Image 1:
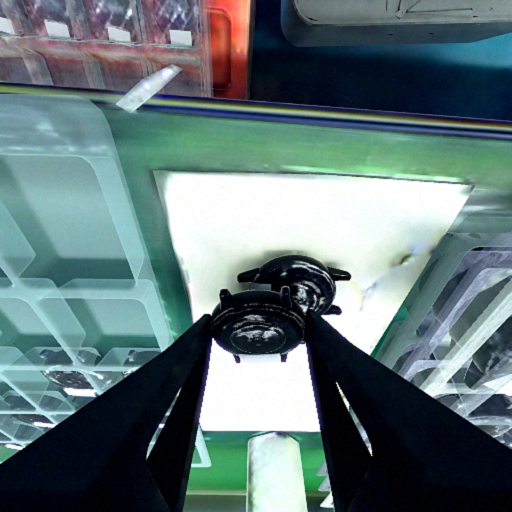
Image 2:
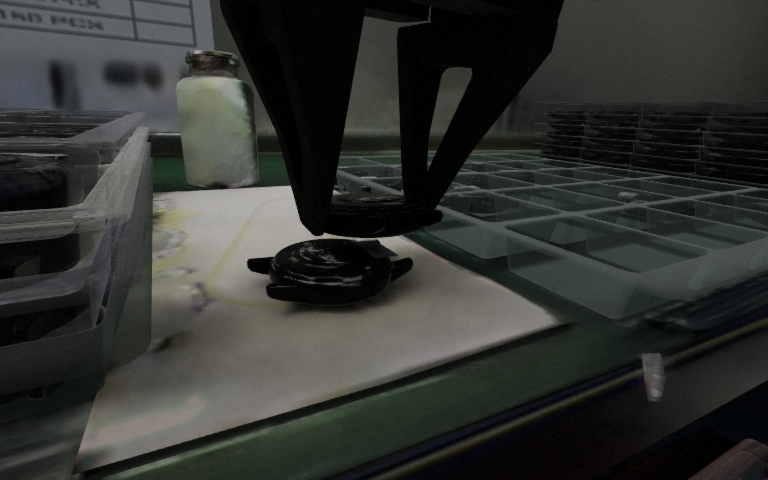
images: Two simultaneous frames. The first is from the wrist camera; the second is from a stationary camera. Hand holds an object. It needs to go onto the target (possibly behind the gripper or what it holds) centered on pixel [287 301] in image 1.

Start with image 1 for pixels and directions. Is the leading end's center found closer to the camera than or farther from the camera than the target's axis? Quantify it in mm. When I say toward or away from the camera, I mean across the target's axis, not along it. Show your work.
Image 1: leading end at (258, 317), target at (287, 301)
Image 2: leading end at (369, 226), target at (339, 250)
Let g be the gap along the axis, d the offset away from image 1's camera, and s the offset to the right in image 1
s ≈ -15.2 mm
In image 1 it looks 5.9 mm out along the axis: 0.72 g + 0.69 d + 0.06 s = 5.9
In image 2 it looks 9.5 mm out along the axis: 0.94 g + 0.29 d - 0.17 s = 9.5
Solving: g = 6.4 mm, d = 3.2 mm
So: 3.2 mm farther

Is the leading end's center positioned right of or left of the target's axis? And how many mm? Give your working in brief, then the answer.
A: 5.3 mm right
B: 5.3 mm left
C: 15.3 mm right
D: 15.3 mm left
Leading end at (258, 317), target at (287, 301)
Gap along the axis ≈ 6.3 mm
Pushed straight on, it lands at (258, 308)
Its miss has a component of 30.2 px left
Scale that way ≈ 1.98 px/mm
Offset = 30.2 / 1.98 = 15.3 mm
So: D

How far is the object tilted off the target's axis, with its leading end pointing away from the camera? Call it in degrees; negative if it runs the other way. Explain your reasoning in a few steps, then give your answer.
If it were straight, the object would be seen about 50° from end-on
It's seen about 54° from end-on
Its tail end leans 54 - 50 = 4° farther from the camera, so its leading end points closer to the camera
So: -4

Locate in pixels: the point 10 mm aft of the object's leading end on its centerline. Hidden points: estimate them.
(258, 336)

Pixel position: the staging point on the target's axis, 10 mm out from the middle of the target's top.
(290, 317)

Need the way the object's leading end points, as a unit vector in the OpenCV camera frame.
[0.01, -0.63, 0.77]

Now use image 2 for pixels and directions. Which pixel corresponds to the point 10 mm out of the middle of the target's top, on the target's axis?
(339, 224)

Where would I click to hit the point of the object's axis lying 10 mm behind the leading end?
(369, 201)

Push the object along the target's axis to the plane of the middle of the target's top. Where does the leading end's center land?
(368, 242)
